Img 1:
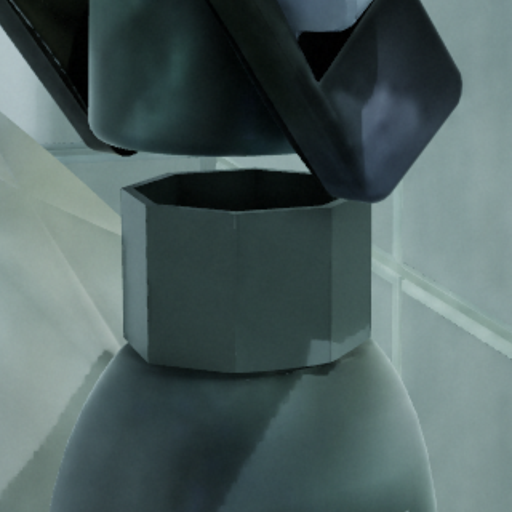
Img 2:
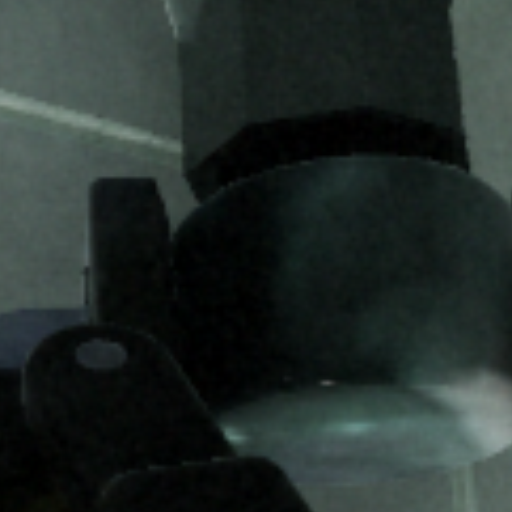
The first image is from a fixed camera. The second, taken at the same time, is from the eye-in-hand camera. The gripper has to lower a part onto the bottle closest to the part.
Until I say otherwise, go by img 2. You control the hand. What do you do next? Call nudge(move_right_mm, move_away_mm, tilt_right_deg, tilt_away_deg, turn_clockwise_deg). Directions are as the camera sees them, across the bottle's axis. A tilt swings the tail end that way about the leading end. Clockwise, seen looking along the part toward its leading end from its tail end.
nudge(-0.3, 1.5, 0, -1, 0)

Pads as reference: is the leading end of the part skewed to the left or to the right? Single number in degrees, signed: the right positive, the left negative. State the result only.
-1

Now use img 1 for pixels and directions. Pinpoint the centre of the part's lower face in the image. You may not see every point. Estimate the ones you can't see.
(236, 138)

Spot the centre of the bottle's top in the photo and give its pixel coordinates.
(245, 188)

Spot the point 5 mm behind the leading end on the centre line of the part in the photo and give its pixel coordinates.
(236, 98)

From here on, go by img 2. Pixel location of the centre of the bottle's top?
(330, 181)

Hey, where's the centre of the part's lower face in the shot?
(337, 229)

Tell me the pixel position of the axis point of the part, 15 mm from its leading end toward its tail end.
(348, 361)

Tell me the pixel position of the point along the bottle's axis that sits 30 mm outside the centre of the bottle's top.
(352, 444)

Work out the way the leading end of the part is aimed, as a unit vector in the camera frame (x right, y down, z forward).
[0.02, -0.92, 0.39]

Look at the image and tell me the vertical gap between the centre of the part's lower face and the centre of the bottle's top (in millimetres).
7

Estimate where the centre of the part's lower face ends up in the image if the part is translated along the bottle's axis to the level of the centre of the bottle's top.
(332, 174)

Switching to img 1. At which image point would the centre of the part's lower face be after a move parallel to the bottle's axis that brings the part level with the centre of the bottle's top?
(236, 190)
